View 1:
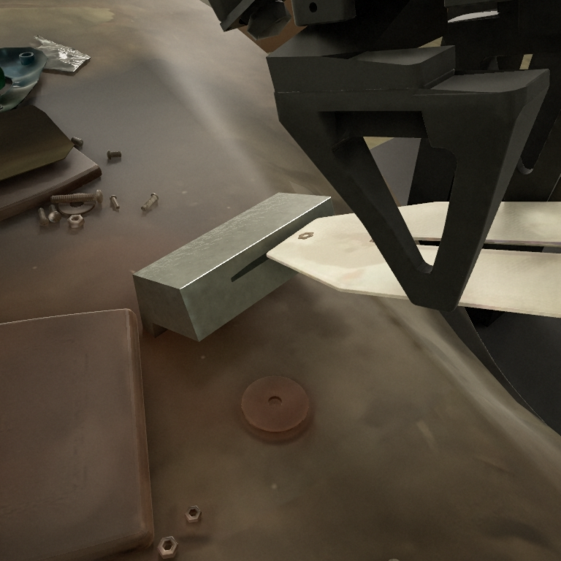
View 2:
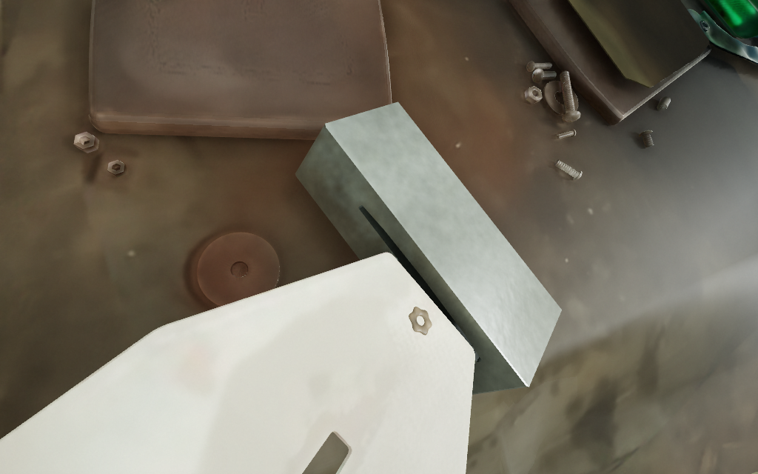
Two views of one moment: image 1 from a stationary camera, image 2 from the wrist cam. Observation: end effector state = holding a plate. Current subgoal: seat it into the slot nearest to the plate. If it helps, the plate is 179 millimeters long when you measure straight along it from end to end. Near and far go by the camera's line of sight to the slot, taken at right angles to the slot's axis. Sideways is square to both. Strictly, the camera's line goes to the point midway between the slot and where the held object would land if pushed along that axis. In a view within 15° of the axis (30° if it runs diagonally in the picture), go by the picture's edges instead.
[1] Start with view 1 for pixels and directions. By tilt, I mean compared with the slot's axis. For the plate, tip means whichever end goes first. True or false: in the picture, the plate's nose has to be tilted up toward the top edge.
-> True
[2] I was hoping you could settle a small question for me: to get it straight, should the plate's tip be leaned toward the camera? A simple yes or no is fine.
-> No
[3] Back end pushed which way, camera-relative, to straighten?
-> Toward the camera.
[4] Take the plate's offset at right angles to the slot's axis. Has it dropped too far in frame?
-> No
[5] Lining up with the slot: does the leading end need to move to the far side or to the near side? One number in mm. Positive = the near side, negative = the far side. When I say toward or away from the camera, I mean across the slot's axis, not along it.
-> 1
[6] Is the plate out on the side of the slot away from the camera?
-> Yes
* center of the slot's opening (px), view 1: (278, 248)
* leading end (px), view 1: (289, 237)
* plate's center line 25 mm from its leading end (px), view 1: (332, 238)
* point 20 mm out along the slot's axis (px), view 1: (308, 253)
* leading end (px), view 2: (430, 298)
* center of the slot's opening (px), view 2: (420, 282)
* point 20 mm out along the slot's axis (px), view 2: (383, 319)
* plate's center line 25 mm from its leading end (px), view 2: (390, 361)
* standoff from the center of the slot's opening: 5 mm
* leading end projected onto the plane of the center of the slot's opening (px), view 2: (438, 289)
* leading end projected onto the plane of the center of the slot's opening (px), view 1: (282, 236)
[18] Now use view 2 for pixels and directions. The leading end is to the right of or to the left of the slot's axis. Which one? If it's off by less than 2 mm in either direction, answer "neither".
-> right
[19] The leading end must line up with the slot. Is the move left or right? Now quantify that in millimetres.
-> 5 mm left
